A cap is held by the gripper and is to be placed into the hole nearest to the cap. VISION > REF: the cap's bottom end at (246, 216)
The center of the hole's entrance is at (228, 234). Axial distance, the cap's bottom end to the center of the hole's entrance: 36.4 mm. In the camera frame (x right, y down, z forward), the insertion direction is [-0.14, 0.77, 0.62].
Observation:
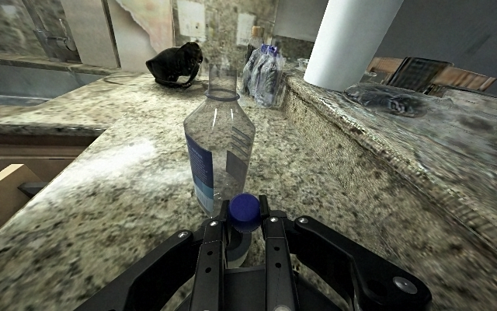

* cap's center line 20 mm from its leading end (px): (245, 207)
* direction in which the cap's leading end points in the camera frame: [0.03, 0.71, 0.71]
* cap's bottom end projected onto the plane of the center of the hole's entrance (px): (242, 234)
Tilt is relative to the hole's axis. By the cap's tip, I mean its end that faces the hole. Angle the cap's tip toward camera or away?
toward
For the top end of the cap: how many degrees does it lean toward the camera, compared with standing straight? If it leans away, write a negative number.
+7.6°
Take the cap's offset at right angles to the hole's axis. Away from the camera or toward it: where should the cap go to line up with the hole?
Toward it
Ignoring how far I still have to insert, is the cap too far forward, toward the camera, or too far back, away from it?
It's too far back.
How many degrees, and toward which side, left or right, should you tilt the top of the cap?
8.6 degrees, right
